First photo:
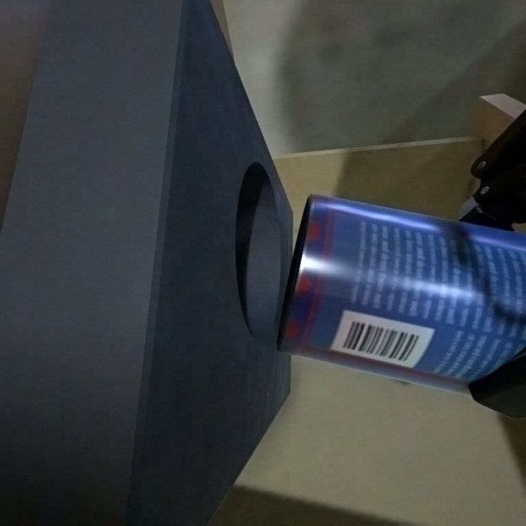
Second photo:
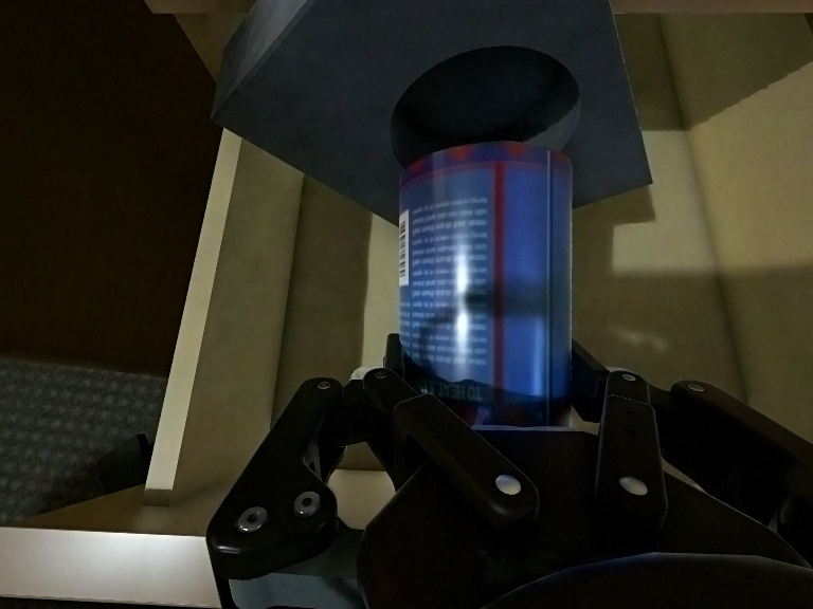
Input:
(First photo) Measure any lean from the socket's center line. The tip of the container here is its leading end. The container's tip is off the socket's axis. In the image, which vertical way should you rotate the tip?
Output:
Down
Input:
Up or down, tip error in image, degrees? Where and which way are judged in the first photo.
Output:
Up 13°
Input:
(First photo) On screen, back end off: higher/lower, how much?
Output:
Lower, 13°
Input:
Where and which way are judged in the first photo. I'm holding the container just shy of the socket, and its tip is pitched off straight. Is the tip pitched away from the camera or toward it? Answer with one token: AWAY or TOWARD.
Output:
TOWARD
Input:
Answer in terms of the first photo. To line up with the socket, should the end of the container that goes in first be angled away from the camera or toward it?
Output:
away
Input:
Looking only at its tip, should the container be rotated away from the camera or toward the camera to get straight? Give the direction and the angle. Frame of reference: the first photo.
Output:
Away from the camera, 10°
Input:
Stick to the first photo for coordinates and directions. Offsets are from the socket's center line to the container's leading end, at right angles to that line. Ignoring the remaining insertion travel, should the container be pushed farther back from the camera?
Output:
No.
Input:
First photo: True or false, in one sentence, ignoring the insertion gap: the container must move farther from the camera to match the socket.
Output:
False, it must not move farther from the camera.
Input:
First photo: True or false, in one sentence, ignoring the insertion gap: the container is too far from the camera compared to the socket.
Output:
True, it is too far from the camera.
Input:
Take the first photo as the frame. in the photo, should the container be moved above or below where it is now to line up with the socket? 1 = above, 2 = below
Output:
1
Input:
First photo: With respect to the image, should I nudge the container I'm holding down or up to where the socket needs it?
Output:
up
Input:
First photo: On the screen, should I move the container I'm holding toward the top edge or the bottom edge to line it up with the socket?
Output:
top
